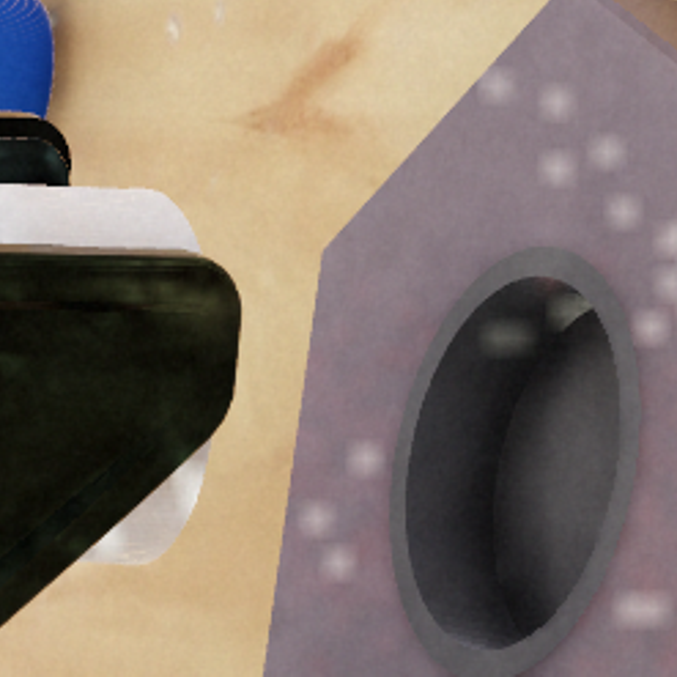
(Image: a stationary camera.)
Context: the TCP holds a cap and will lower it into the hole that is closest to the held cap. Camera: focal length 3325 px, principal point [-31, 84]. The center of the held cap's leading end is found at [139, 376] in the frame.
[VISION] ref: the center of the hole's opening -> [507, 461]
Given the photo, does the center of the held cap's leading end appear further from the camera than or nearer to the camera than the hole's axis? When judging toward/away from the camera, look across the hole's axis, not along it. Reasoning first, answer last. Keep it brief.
Leading end at [139, 376], hole at [507, 461]
Gap along the axis ≈ 32.4 mm
Pushed straight in, it lands at [475, 450]
Its miss has a component of 33.5 px further from the camera
Scale that way ≈ 6.42 px/mm
Offset = 33.5 / 6.42 = 5.2 mm
Answer: Further
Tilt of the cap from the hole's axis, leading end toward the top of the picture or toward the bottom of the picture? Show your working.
Leading end at [139, 376]
10 mm back along its center line: [25, 372]
If it were straight, that would be at [29, 351]
The difference has a component of 21.1 px toward the bottom of the picture
At about 12.52 px/mm, that's 21.1 / 12.52 = 1.7 mm
Its rear end leans asin(1.7 / 10) = 10° that way, so its leading end points toward the top of the picture
Answer: Up
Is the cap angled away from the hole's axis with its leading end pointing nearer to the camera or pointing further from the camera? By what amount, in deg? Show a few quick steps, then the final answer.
If it were straight, the cap would be seen about 64° from end-on
It's seen about 66° from end-on
Its rear end leans 66 - 64 = 2° further from the camera, so its leading end points nearer to the camera
Answer: 2° nearer
